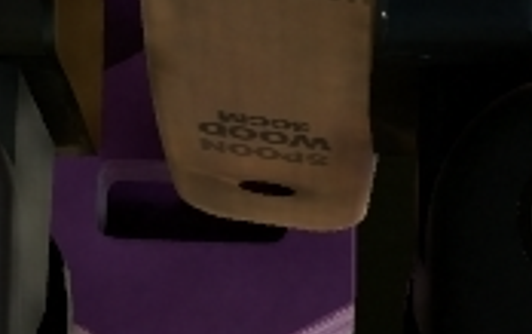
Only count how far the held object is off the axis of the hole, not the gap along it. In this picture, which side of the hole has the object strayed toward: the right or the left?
It has strayed toward the right.
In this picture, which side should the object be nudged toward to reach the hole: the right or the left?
It should be nudged toward the left.
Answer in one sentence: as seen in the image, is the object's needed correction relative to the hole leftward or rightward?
Its needed correction is leftward.
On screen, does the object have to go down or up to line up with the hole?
Up
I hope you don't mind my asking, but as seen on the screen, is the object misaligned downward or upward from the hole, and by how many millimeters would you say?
Downward, 2.4 mm
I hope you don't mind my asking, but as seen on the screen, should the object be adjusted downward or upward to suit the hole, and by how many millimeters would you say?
Upward, 2.4 mm
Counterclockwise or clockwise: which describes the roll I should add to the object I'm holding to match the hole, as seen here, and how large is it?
Counterclockwise, 6°.
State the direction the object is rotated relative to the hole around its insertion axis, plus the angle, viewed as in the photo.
clockwise, 6°
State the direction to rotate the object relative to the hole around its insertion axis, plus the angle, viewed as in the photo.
counterclockwise, 6°
